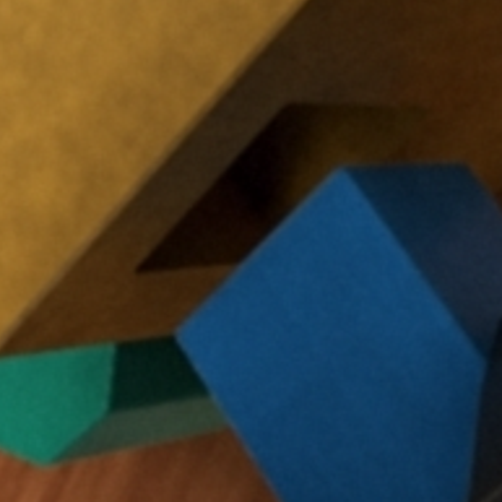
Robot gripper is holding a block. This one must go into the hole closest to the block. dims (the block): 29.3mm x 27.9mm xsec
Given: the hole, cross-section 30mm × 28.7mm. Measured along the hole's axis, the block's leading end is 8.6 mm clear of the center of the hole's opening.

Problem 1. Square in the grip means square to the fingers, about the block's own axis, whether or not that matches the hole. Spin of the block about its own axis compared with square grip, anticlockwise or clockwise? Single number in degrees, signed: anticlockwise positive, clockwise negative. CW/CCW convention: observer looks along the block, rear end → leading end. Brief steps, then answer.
Across its leading end, its midline runs from (244, 319) to (405, 161)
Square in the fingers, that would run from (246, 319) to (404, 161)
So it's rolled about 1° clockwise
=> -1
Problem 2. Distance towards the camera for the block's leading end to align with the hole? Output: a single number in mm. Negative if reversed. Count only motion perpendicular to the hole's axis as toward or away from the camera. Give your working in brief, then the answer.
Leading end at (323, 242), hole at (288, 187)
Gap along the axis ≈ 8.6 mm
Pushed straight in, it lands at (282, 182)
Its miss has a component of 7.3 px nearer to the camera
Scale that way ≈ 3.26 px/mm
Offset = 7.3 / 3.26 = 2.2 mm
=> -2.2
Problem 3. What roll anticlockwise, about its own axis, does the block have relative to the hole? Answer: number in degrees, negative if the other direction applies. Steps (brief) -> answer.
Across its leading end, its midline runs from (244, 319) to (405, 161)
Matched to the hole, that would run from (248, 318) to (402, 161)
So it's rolled about 3° clockwise
=> -3
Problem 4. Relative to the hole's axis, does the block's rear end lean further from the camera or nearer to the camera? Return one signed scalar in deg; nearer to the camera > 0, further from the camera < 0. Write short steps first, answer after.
Leading end at (323, 242)
20 mm back along its center line: (429, 391)
If it were straight, that would be at (425, 392)
The difference has a component of 2.4 px further from the camera
At about 2.3 px/mm, that's 2.4 / 2.3 = 1.0 mm
Its rear end leans asin(1.0 / 20) = 3° that way, so its leading end points nearer to the camera
=> -3
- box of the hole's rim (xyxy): [131, 101, 435, 273]
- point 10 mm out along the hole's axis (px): (335, 256)
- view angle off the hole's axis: 68 degrees
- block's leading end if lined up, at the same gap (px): (328, 246)
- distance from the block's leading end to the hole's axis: 2.2 mm
